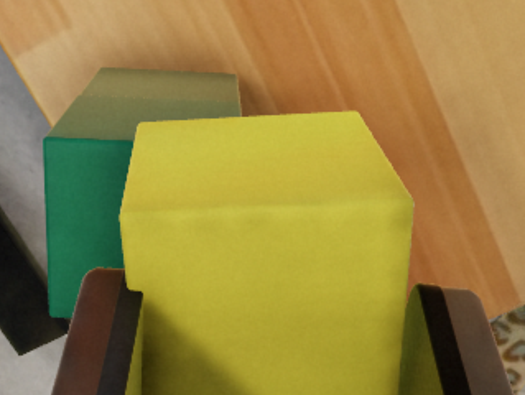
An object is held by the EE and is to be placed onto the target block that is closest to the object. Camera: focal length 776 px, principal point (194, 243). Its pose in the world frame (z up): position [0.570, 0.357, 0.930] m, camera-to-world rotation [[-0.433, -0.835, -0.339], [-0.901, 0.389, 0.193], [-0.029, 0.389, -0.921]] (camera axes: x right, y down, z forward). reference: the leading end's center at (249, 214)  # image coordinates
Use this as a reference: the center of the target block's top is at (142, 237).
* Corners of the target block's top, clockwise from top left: (40, 136), (247, 146), (234, 329), (47, 319)
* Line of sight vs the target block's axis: 23°
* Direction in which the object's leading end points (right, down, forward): [0.00, -0.45, 0.89]
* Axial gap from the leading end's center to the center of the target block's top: 4.4 mm
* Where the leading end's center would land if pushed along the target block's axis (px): (248, 203)
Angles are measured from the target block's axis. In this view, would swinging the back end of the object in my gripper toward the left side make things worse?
No
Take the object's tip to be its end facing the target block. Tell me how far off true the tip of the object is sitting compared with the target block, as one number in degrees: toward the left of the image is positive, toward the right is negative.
2°
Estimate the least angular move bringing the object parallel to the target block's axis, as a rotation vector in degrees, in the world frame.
[0, 4, 0]
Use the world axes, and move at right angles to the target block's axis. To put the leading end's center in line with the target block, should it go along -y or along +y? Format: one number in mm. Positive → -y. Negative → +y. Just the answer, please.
-16.5
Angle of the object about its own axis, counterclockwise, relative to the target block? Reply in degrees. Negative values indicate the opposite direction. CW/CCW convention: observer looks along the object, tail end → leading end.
5
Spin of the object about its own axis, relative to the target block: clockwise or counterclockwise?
Counterclockwise
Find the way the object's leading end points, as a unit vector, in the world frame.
[0.08, 0.00, -1.00]
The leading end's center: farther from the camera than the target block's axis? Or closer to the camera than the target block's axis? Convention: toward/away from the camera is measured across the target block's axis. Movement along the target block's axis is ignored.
Closer
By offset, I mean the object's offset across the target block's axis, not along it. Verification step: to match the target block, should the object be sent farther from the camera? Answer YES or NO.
YES
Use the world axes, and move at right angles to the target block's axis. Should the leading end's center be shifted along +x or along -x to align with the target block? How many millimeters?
+x, 1.8 mm
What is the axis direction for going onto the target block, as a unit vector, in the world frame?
[0.00, 0.00, -1.00]
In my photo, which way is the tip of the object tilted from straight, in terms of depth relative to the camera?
Toward the camera
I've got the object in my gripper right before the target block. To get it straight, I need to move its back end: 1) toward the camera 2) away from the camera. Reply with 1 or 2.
1
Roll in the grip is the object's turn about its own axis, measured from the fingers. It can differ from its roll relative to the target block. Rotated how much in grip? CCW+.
+6°
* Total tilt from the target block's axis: 4°
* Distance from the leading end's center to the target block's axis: 16.6 mm
